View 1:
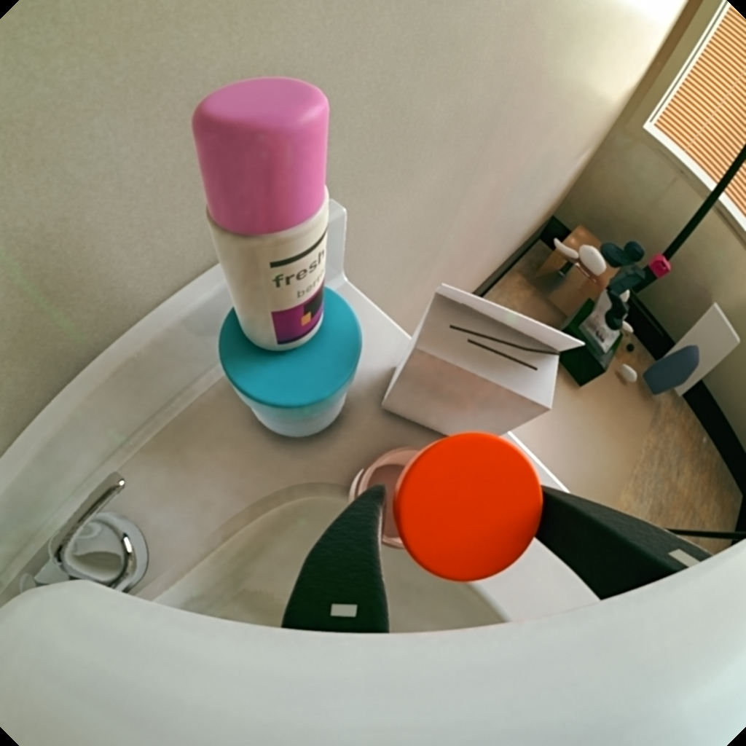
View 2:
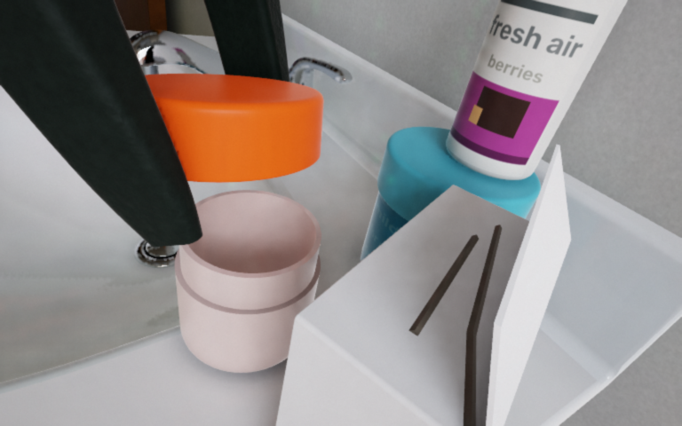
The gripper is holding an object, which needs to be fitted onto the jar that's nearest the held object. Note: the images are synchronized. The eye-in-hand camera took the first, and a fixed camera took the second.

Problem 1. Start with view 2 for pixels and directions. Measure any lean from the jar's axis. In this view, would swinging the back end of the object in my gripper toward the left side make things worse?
Yes

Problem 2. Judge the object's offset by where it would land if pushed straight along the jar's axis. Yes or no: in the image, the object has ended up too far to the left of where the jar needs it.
Yes

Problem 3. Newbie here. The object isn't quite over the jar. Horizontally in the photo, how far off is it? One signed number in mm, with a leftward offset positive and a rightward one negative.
+9.5 mm

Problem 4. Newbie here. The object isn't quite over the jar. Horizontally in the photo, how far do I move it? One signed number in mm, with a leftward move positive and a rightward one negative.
-9.5 mm

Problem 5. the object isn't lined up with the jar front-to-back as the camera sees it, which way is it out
forward, toward the camera

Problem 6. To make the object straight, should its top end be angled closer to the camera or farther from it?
It should be angled closer to the camera.
